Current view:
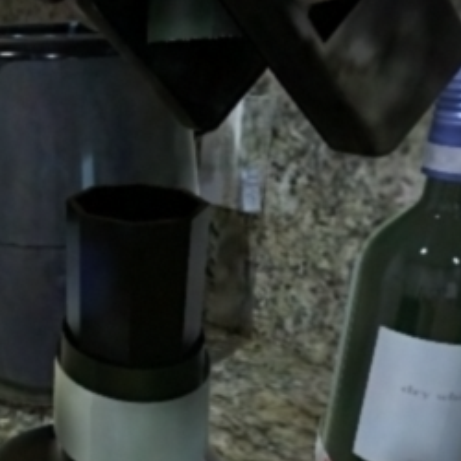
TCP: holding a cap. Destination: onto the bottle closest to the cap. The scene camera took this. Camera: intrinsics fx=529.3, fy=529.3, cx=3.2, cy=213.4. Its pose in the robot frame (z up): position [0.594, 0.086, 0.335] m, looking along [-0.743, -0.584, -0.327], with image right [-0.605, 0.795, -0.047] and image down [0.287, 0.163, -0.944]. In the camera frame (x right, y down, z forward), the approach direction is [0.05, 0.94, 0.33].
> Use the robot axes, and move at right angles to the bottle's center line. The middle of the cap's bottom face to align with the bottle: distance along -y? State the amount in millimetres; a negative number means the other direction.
14

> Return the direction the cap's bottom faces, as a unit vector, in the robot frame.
[0.05, 0.03, -1.00]

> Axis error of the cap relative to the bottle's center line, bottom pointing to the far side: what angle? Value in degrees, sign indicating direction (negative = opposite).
-3

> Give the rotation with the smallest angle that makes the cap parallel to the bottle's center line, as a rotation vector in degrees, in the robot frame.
[-2, 3, 0]

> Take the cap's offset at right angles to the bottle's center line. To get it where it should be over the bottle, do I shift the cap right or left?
left

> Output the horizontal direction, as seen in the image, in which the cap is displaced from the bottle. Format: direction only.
right

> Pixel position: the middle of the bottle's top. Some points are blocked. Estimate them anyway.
[136, 201]

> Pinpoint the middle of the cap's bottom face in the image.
[245, 38]

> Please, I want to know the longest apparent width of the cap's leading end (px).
212

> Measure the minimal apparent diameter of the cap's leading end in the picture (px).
5

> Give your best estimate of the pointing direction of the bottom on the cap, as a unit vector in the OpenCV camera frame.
[0.04, 0.96, 0.27]

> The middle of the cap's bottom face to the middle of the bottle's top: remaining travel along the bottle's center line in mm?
27 mm

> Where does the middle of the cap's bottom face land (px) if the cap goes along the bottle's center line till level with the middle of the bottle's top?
[230, 200]
